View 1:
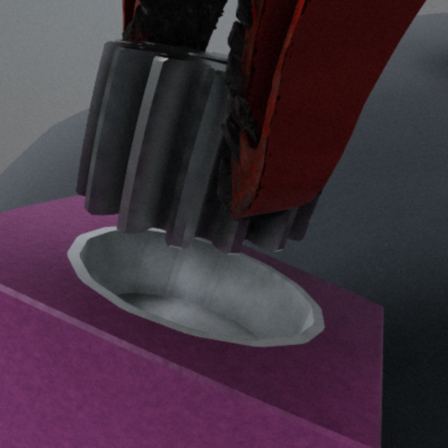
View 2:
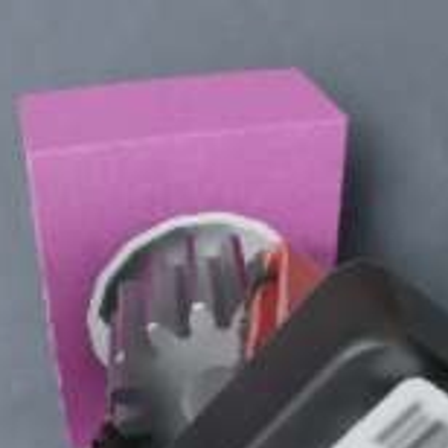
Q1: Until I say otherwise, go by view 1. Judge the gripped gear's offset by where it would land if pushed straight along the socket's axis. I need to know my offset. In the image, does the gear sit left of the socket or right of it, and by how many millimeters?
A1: Left of it, 6 mm

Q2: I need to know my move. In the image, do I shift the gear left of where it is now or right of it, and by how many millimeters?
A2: Right of it, 6 mm

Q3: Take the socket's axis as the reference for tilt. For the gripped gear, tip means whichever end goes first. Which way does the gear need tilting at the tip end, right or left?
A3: Left

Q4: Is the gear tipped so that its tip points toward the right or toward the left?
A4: Its tip points toward the right.

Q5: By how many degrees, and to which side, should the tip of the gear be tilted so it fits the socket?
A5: 5° to the left

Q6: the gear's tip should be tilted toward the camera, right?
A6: yes

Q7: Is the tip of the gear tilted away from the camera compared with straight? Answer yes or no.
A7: yes
